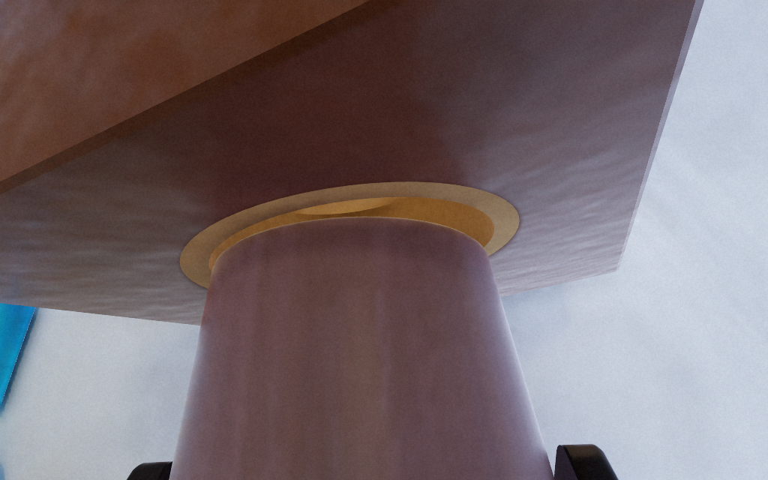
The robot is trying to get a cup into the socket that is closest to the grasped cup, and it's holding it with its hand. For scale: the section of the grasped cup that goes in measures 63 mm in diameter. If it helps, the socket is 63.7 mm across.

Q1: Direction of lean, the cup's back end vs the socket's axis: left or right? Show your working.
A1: Leading end at (353, 265)
30 mm back along its center line: (360, 413)
If it were straight, that would be at (373, 411)
The difference has a component of 13.2 px left
At about 5.18 px/mm, that's 13.2 / 5.18 = 2.5 mm
Its back end leans asin(2.5 / 30) = 5° that way, so its leading end points right
So: left
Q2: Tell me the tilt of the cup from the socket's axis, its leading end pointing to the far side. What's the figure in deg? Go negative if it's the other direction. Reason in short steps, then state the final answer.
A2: If it were straight, the cup would be seen about 73° from end-on
It's seen about 73° from end-on
Its back end leans 73 - 73 = 0°
So: 0
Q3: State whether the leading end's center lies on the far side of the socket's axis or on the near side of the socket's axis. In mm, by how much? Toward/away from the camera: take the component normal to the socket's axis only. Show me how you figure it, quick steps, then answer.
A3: Leading end at (353, 265), socket at (356, 258)
Gap along the axis ≈ 3.2 mm
Pushed straight in, it lands at (351, 251)
Its miss has a component of 7.9 px to the near side
Scale that way ≈ 1.38 px/mm
Offset = 7.9 / 1.38 = 5.7 mm
So: 5.7 mm to the near side
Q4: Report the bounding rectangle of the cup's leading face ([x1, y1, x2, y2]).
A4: [215, 211, 484, 296]
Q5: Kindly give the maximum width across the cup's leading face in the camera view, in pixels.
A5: 270
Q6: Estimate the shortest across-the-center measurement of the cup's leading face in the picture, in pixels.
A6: 84
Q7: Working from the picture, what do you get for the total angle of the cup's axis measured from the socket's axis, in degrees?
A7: 5
